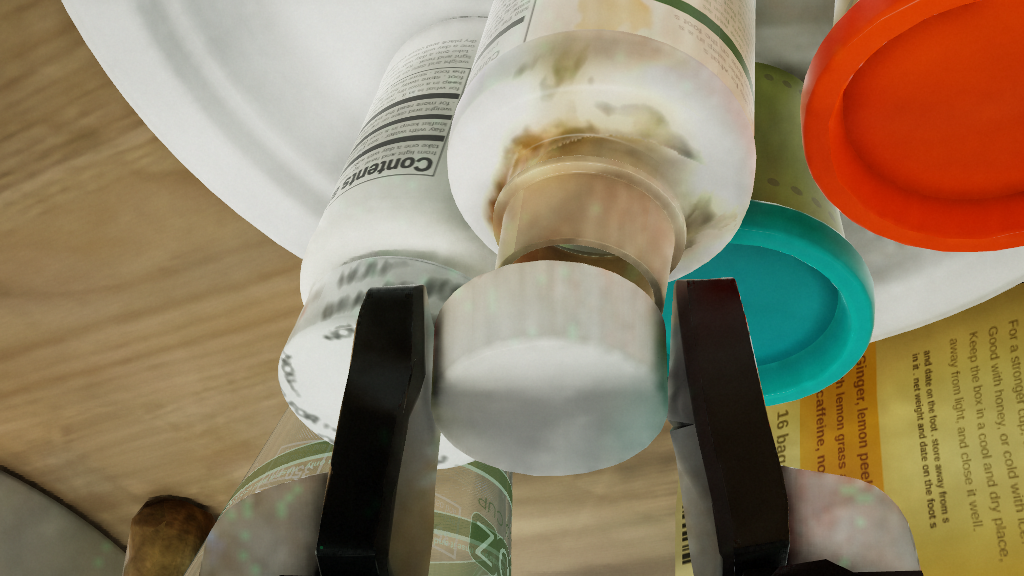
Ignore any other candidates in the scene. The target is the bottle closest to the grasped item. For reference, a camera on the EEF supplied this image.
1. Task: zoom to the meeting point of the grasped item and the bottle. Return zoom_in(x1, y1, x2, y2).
zoom_in(370, 130, 730, 490)
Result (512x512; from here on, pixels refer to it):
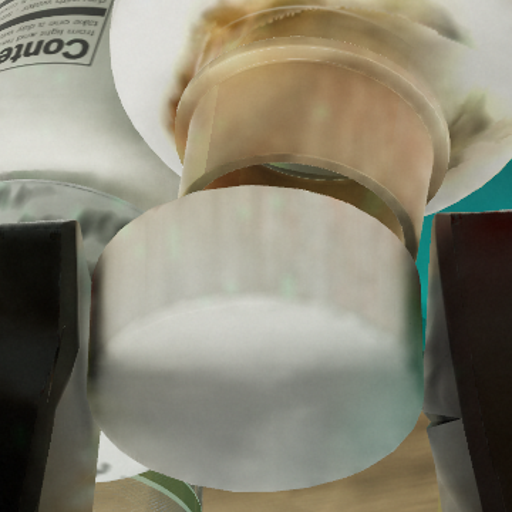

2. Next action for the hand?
Tilt the grasped item's back end 8° left, pivoting on its leading end. Shift the grasped item 2 mm right and 2 mm farther from the camera. Then push it straight on.

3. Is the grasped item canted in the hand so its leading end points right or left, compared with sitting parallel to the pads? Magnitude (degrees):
right, 1°
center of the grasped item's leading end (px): [255, 293]
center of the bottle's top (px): [294, 241]
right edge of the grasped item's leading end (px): [417, 305]
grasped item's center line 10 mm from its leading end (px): [254, 392]
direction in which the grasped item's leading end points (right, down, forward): [0.03, -0.75, 0.66]
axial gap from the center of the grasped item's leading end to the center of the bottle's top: 8 mm
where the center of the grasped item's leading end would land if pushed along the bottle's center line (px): [269, 224]
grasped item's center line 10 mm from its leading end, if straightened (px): [236, 391]
